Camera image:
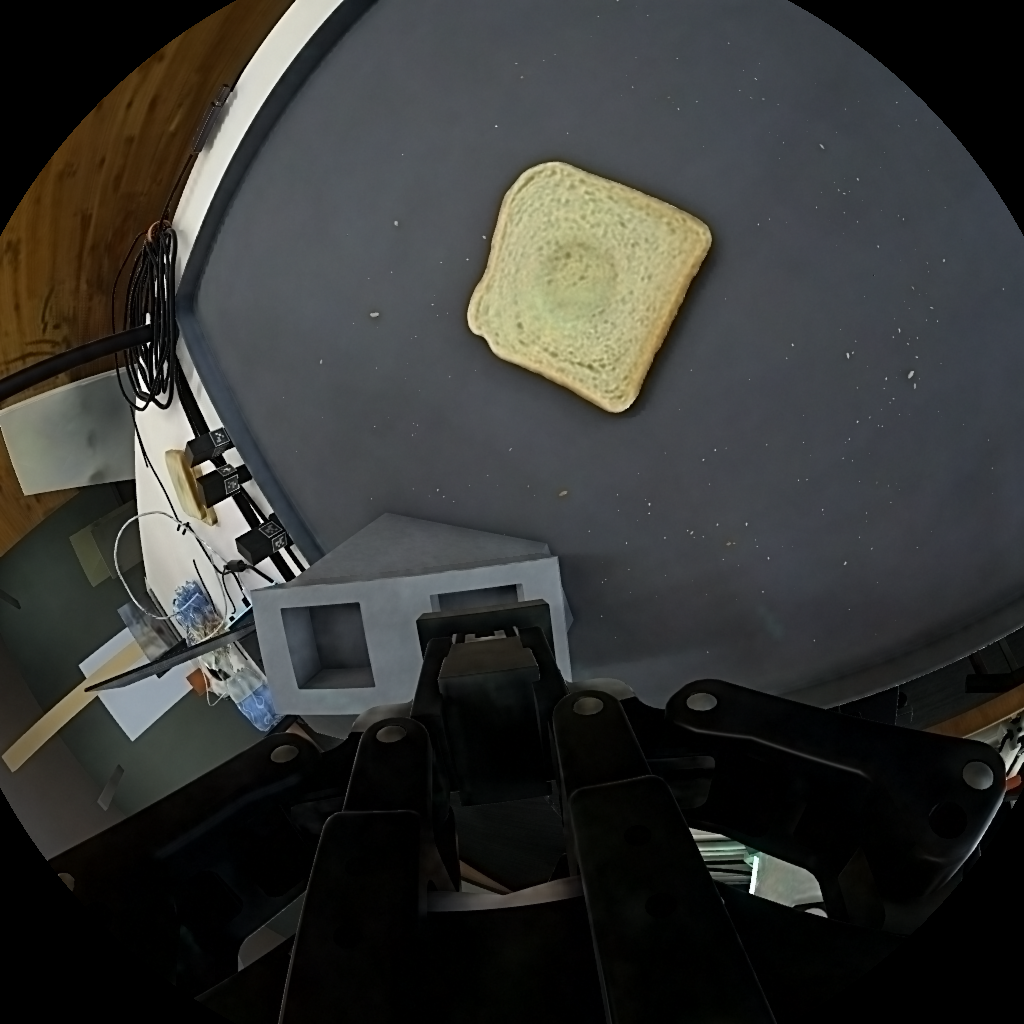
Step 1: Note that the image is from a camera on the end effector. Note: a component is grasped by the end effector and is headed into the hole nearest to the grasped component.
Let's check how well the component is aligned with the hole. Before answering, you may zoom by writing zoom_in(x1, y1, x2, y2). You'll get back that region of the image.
zoom_in(310, 500, 640, 830)
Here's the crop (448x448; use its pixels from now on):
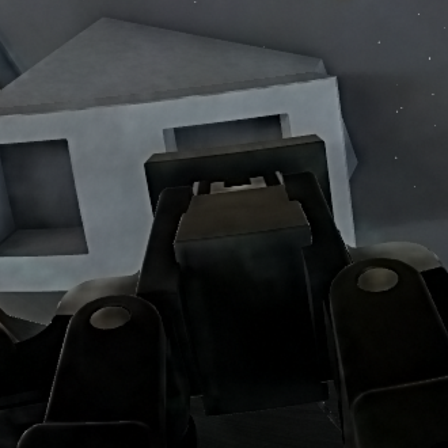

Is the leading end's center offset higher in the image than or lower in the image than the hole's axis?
Higher

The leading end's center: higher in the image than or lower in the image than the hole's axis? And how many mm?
2.5 mm higher

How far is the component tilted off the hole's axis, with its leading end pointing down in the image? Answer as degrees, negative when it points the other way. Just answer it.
1

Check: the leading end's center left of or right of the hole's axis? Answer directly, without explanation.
Right

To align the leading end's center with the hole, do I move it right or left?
Left

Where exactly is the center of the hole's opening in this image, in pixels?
(234, 182)

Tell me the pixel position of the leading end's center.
(245, 221)

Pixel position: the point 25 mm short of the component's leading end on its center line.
(248, 254)

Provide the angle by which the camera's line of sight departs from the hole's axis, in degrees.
14

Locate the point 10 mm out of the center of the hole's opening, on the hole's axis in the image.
(234, 188)

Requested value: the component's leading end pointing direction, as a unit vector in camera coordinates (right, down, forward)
[-0.08, 0.09, 0.99]

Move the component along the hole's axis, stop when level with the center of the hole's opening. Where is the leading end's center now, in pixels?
(238, 175)
